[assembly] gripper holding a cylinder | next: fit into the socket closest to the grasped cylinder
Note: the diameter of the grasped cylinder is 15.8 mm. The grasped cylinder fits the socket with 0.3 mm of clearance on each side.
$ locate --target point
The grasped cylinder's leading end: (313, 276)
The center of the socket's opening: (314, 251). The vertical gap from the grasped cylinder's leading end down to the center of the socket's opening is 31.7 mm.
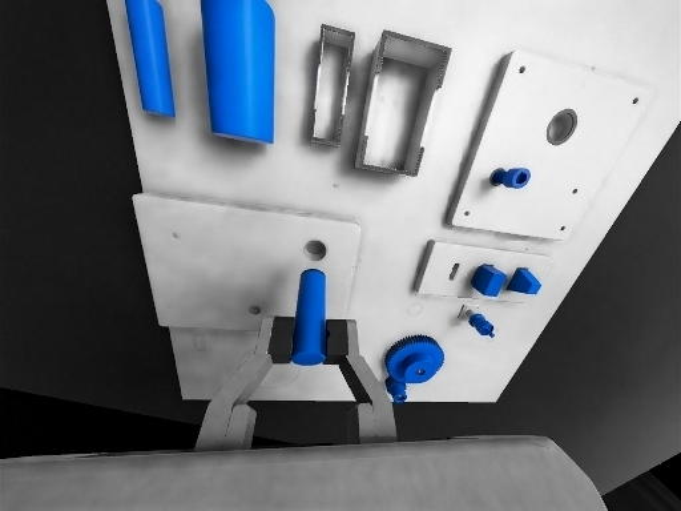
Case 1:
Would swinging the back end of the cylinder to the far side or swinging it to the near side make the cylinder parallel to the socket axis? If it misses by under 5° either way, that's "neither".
Near side

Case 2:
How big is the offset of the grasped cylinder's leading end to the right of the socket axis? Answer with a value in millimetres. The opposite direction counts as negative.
0

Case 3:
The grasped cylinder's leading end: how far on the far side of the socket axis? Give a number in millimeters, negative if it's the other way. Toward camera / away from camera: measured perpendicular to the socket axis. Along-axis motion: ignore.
+5

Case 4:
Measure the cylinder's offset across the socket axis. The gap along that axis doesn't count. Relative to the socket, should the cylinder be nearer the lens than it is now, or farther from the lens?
Nearer

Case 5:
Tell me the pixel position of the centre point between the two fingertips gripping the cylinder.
(310, 319)

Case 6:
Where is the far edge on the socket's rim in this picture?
(314, 261)

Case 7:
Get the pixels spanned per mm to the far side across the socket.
1.2

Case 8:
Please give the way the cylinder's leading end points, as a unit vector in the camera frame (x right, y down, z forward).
[-0.05, -0.69, 0.72]

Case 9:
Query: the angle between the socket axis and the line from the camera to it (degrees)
22°

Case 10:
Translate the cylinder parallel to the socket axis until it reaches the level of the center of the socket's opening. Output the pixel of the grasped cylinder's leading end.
(314, 256)
